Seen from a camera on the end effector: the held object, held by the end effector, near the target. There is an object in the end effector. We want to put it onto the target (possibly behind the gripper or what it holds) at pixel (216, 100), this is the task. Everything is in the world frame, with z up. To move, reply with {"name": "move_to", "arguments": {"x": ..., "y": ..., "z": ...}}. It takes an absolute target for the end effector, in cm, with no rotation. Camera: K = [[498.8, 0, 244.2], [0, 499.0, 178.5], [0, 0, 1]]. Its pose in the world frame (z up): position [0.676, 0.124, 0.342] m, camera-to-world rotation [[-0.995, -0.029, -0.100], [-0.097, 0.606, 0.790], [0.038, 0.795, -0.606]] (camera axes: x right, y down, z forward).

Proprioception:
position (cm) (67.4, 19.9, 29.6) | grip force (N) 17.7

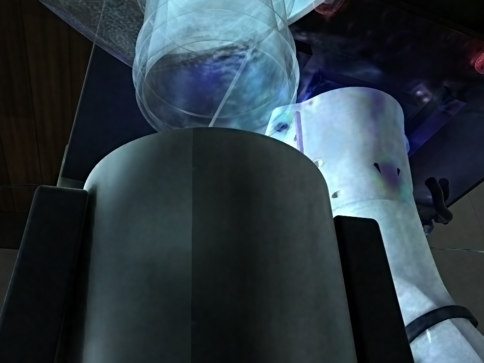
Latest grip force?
17.7 N

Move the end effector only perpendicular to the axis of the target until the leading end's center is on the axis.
{"name": "move_to", "arguments": {"x": 67.2, "y": 20.0, "z": 29.6}}
